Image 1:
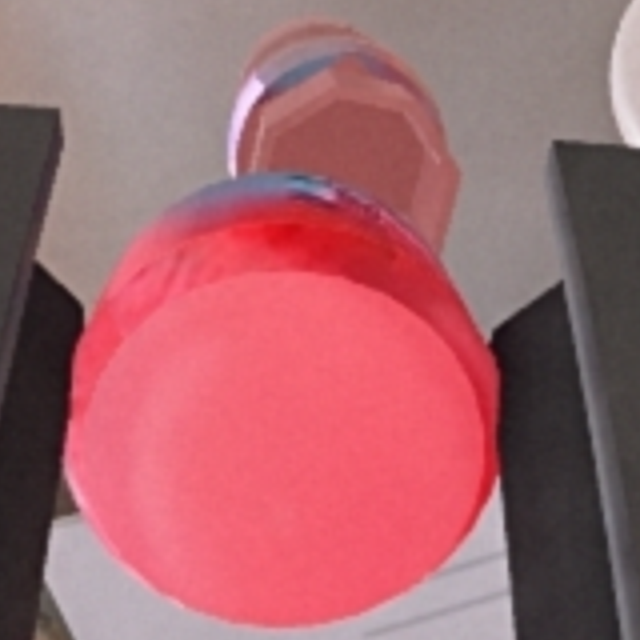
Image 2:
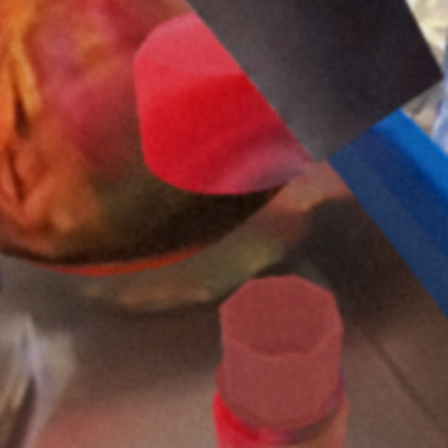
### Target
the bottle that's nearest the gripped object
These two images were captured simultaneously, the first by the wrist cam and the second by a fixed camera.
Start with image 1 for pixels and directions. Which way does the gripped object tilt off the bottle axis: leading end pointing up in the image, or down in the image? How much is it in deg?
0°
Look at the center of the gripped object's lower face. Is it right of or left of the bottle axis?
left
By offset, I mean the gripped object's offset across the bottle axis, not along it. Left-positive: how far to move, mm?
-8.6 mm
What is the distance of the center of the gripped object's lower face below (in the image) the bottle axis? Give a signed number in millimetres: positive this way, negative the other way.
5.3
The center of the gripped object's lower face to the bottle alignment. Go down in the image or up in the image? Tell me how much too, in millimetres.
5.3 mm up
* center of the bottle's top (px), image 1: (354, 192)
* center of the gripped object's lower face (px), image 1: (280, 351)
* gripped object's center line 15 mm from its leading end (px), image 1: (282, 434)
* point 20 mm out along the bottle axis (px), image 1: (373, 239)
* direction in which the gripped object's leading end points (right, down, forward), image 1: [-0.02, -0.24, 0.97]
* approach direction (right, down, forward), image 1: [-0.03, -0.23, 0.97]
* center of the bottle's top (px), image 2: (280, 316)
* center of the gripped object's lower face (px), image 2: (232, 144)
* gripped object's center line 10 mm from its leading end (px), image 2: (229, 91)
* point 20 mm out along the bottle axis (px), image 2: (281, 233)
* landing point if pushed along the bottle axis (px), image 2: (238, 294)
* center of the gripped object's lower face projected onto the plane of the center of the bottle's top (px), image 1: (275, 240)
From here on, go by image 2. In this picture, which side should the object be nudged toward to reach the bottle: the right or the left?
It should be nudged toward the right.
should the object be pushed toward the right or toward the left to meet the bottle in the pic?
toward the right
